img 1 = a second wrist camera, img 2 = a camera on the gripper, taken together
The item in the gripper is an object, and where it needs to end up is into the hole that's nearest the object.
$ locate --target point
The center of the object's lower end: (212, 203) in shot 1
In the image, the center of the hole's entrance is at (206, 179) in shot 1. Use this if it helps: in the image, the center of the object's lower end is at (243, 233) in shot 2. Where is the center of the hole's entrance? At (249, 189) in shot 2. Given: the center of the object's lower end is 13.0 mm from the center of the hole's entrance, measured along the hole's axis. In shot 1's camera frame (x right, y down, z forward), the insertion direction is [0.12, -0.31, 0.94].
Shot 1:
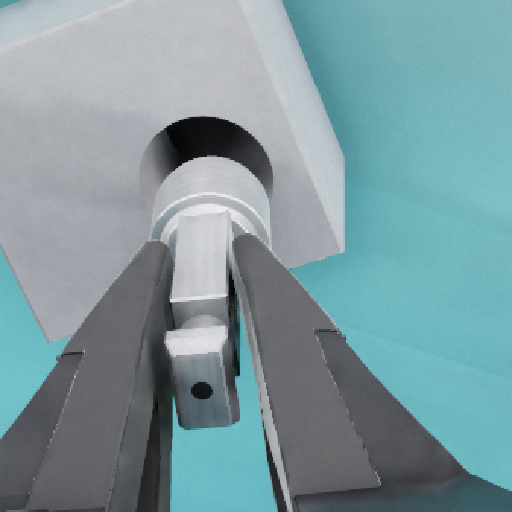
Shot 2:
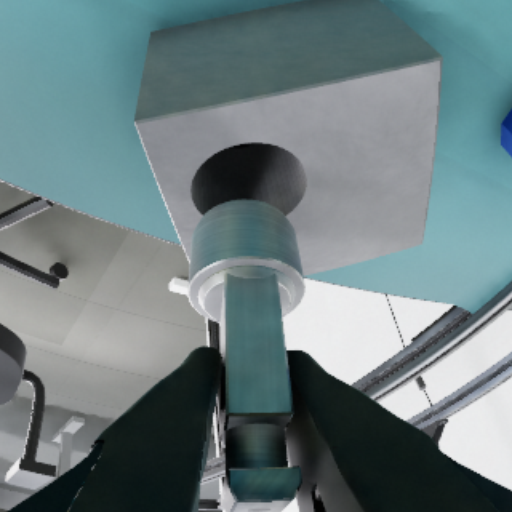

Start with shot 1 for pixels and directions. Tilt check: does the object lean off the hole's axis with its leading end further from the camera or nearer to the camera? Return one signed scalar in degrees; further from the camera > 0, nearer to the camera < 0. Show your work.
Leading end at (212, 203)
50 mm back along its center line: (203, 365)
If it were straight, that would be at (174, 350)
The difference has a component of 7.0 px further from the camera
At about 5.91 px/mm, that's 7.0 / 5.91 = 1.2 mm
Its back end leans asin(1.2 / 50) = 1° that way, so its leading end points nearer to the camera
So: -1
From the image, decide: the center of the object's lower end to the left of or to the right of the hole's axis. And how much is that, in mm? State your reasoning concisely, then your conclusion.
Leading end at (212, 203), hole at (206, 179)
Gap along the axis ≈ 13.0 mm
Pushed straight in, it lands at (219, 175)
Its miss has a component of 11.7 px to the right
Scale that way ≈ 5.05 px/mm
Offset = 11.7 / 5.05 = 2.3 mm
So: Right, 2.3 mm
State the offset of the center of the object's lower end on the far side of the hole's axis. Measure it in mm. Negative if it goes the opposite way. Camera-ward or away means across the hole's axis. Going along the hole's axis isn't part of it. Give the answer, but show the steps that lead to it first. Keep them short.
Shot 1: leading end at (212, 203), hole at (206, 179)
Shot 2: leading end at (243, 233), hole at (249, 189)
Let g be the gap along the axis, d the offset away from shot 1's camera, and s the offset to the right in shot 1
s ≈ 2.3 mm
In shot 1 it looks 3.8 mm out along the axis: 0.42 g + 0.91 d - 0.01 s = 3.8
In shot 2 it looks 9.0 mm out along the axis: 0.68 g - 0.6 d - 0.41 s = 9.0
Solving: g = 13.0 mm, d = -1.8 mm
So: -1.8
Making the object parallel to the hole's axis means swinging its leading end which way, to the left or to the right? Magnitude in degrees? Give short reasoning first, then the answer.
Leading end at (212, 203)
50 mm back along its center line: (203, 365)
If it were straight, that would be at (174, 350)
The difference has a component of 31.5 px to the right
At about 6.86 px/mm, that's 31.5 / 6.86 = 4.6 mm
Its back end leans asin(4.6 / 50) = 5° that way, so its leading end points to the left
So: Right, 5 degrees
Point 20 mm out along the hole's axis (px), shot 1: (193, 225)
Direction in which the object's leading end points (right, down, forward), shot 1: [0.04, -0.35, 0.94]
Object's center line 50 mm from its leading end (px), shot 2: (257, 471)
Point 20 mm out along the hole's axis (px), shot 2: (261, 256)
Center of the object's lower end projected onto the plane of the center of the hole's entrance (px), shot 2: (237, 192)
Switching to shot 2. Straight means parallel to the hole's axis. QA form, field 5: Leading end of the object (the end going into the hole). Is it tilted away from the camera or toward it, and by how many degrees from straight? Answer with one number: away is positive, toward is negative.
4°
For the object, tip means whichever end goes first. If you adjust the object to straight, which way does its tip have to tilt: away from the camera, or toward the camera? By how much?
Toward the camera, 4 degrees
